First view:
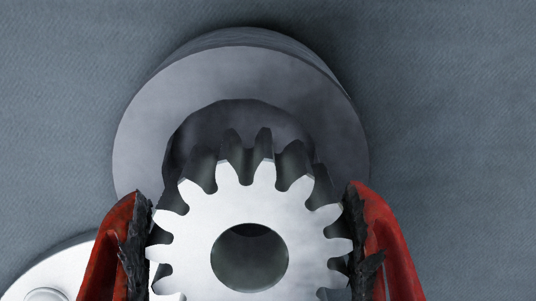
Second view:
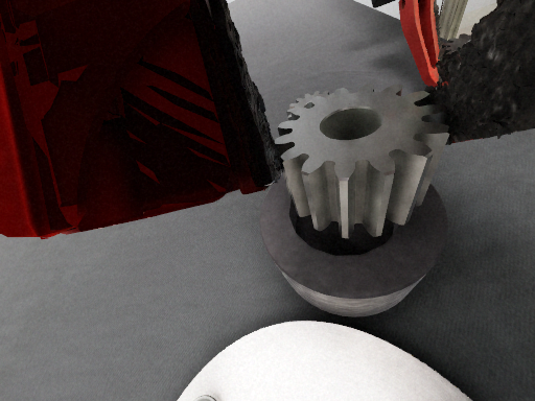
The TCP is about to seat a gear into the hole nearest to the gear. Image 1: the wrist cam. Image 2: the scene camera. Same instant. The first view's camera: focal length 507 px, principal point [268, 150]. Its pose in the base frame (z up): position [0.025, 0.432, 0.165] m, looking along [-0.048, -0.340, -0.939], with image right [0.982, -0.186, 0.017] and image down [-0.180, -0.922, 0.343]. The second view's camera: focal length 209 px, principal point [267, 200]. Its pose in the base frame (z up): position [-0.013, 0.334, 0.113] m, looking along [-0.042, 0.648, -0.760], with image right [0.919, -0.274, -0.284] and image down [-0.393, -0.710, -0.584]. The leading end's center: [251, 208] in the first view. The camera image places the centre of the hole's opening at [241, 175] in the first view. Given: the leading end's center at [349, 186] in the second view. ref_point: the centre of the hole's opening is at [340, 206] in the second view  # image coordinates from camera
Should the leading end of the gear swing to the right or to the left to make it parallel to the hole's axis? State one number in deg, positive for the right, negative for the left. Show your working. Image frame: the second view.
Leading end at [349, 186]
20 mm back along its center line: [349, 138]
If it were straight, that would be at [351, 140]
The difference has a component of 1.2 px to the left
At about 3.84 px/mm, that's 1.2 / 3.84 = 0.3 mm
Its back end leans asin(0.3 / 20) = 1° that way, so its leading end points to the right
Answer: -1

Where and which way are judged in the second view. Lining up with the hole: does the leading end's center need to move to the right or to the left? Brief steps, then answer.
Leading end at [349, 186], hole at [340, 206]
Gap along the axis ≈ 15.1 mm
Pushed straight in, it lands at [349, 209]
Its miss has a component of 9.1 px to the right
Scale that way ≈ 2.58 px/mm
Offset = 9.1 / 2.58 = 3.5 mm
Answer: Left

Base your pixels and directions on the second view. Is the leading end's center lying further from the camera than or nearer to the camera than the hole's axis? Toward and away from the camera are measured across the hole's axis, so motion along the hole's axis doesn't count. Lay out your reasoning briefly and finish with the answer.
The second view: leading end at [349, 186], hole at [340, 206]
The first view: leading end at [251, 208], hole at [241, 175]
Let g be the gap along the axis, d the offset away from the second view's camera, and s the offset to the right in the second view
s ≈ 3.5 mm
In the second view it looks 7.0 mm out along the axis: 0.56 g + 0.83 d - 0.03 s = 7.0
In the first view it looks 8.1 mm out along the axis: 0.39 g - 0.9 d + 0.2 s = 8.1
Solving: g = 15.1 mm, d = -1.7 mm
Answer: Nearer

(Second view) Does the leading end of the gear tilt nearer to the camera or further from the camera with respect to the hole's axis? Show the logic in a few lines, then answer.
If it were straight, the gear would be seen about 39° from end-on
It's seen about 43° from end-on
Its back end leans 43 - 39 = 4° further from the camera, so its leading end points nearer to the camera
Answer: Nearer
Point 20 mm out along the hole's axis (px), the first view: [238, 207]
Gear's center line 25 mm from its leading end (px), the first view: [249, 258]
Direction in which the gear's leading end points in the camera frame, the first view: [-0.02, -0.29, 0.96]
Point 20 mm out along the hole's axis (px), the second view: [339, 173]
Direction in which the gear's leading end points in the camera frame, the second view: [0.29, 0.63, 0.72]
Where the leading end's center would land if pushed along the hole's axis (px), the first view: [251, 184]
